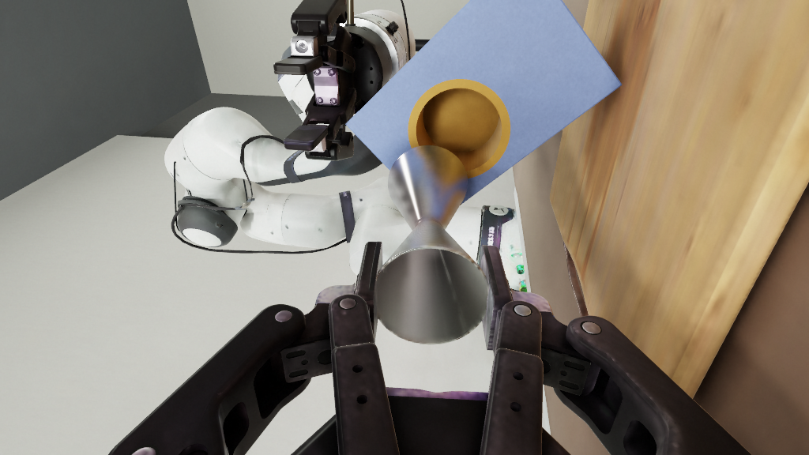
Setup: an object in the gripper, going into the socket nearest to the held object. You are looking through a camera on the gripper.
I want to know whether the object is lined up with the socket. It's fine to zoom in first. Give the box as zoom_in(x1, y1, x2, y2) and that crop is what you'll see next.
zoom_in(220, 50, 570, 400)
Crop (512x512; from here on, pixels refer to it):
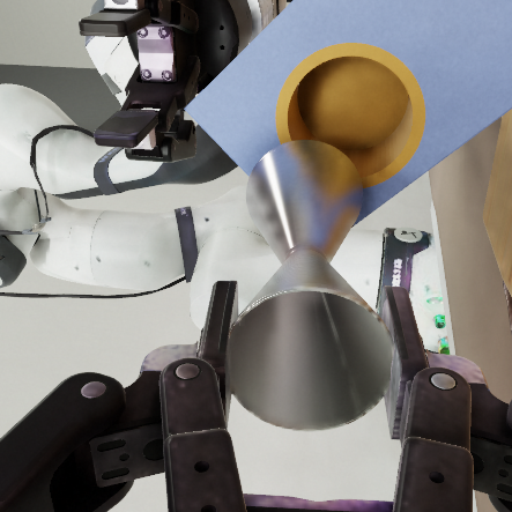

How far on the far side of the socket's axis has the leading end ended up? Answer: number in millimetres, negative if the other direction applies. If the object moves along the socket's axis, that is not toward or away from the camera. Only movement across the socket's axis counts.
32

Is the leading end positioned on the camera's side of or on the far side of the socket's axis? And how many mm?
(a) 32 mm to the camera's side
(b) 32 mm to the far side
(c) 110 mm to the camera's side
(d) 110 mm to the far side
b

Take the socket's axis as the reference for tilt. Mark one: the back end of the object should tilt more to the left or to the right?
left

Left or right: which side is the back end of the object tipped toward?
Right

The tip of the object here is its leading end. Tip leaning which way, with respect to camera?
Away from the camera.

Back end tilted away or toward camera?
toward

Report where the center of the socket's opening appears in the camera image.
(349, 120)

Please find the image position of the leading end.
(304, 196)

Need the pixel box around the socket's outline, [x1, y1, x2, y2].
[287, 56, 412, 178]

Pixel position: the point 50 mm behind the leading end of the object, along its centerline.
(305, 248)

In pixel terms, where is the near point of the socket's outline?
(362, 57)

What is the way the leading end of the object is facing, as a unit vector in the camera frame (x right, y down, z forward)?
[0.04, -0.44, 0.90]

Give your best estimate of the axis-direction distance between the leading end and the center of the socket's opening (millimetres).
8 mm

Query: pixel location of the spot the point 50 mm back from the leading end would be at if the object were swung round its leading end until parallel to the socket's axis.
(289, 253)

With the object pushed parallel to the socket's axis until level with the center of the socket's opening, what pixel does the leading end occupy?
(305, 189)

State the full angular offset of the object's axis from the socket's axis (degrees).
7°
